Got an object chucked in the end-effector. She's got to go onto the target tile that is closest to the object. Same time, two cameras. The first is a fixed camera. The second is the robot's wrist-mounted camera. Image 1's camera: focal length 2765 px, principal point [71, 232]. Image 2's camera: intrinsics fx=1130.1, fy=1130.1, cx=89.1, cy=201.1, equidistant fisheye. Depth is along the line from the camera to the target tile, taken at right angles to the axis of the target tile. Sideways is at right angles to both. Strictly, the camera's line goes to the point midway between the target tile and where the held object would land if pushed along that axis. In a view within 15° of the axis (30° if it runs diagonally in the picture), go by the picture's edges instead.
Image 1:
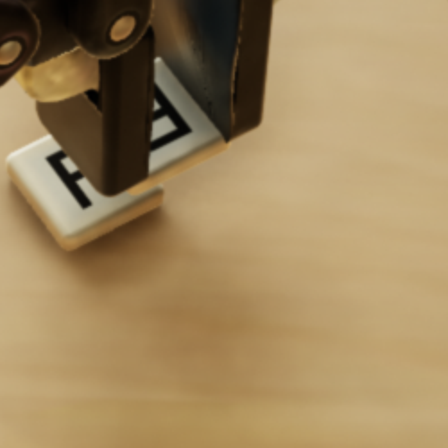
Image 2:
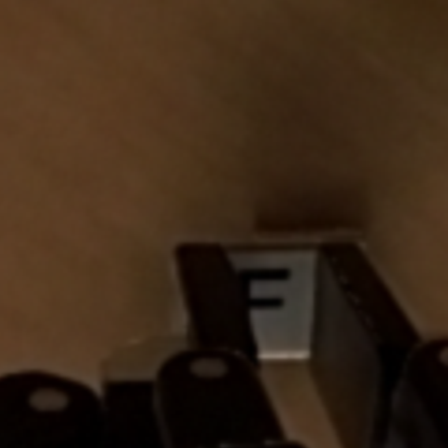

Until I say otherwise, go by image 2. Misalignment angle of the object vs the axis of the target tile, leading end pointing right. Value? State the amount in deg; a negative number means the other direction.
0

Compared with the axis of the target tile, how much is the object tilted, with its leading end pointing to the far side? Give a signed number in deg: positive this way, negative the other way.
0

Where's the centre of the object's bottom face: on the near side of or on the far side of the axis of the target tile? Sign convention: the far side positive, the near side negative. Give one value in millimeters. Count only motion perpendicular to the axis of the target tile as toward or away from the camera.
-7.1

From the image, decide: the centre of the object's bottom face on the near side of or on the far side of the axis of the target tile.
near side
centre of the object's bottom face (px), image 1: [149, 131]
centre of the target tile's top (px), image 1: [85, 172]
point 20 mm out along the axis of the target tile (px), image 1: [92, 98]
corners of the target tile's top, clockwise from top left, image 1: [2, 154], [103, 104], [169, 190], [66, 242]
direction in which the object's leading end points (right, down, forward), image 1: [-0.04, 0.54, 0.84]
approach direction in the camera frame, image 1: [-0.05, 0.53, 0.84]
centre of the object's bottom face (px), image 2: [259, 294]
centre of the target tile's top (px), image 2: [309, 291]
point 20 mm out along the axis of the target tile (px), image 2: [339, 338]
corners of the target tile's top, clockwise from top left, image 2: [255, 237], [369, 234], [361, 342], [250, 346]
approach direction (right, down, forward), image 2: [-0.04, -0.27, 0.96]
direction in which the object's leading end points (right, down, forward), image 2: [-0.04, -0.28, 0.96]
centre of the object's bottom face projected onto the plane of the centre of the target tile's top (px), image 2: [251, 279]
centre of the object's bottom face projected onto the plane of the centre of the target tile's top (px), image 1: [146, 156]
